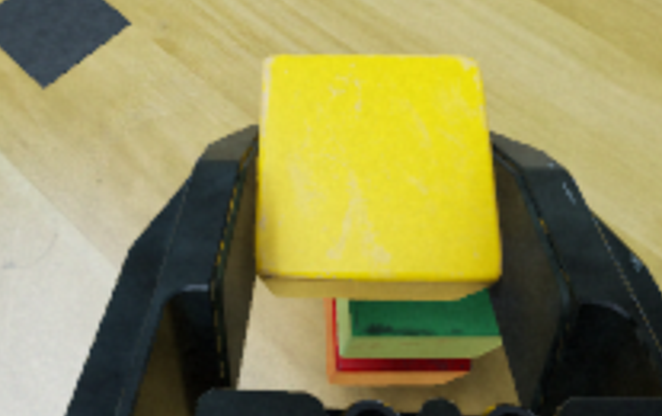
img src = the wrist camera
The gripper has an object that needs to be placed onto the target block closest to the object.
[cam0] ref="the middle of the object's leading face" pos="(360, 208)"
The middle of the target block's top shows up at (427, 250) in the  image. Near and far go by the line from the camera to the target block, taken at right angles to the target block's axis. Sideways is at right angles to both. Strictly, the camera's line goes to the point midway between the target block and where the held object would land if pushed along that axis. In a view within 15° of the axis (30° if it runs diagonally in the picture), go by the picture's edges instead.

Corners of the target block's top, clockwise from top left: (343, 175), (494, 175), (523, 336), (351, 336)
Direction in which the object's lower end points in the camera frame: [0.04, 0.39, 0.92]
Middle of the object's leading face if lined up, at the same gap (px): (441, 230)
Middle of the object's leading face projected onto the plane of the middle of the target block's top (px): (353, 230)
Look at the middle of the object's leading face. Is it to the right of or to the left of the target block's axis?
Left
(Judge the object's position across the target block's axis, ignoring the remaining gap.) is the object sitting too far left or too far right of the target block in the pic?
too far left
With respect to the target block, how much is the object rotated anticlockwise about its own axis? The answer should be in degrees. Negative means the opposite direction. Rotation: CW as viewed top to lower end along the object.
-1
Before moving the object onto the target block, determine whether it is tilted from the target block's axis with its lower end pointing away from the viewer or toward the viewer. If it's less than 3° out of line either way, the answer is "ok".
Away
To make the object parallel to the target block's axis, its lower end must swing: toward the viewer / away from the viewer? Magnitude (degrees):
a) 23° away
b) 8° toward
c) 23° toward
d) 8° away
b
